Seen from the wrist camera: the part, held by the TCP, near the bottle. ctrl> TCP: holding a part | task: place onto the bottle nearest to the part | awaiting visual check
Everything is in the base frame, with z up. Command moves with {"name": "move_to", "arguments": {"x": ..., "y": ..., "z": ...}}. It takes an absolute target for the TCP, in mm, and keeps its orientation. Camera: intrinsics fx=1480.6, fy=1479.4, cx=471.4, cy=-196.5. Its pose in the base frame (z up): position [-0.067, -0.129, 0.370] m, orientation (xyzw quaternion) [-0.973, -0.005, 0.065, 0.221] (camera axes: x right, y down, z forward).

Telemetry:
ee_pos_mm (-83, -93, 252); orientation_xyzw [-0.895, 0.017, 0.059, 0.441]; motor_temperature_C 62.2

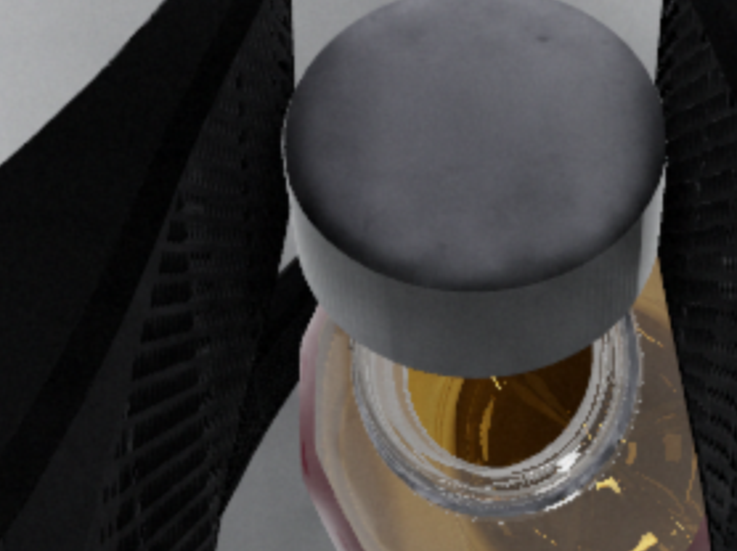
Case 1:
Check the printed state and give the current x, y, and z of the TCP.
(-83, -93, 252)
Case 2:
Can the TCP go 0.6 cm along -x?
{"name": "move_to", "arguments": {"x": -89, "y": -93, "z": 252}}
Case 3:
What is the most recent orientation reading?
[-0.895, 0.017, 0.059, 0.441]
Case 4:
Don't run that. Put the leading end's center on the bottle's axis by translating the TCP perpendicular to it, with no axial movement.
{"name": "move_to", "arguments": {"x": -85, "y": -101, "z": 252}}
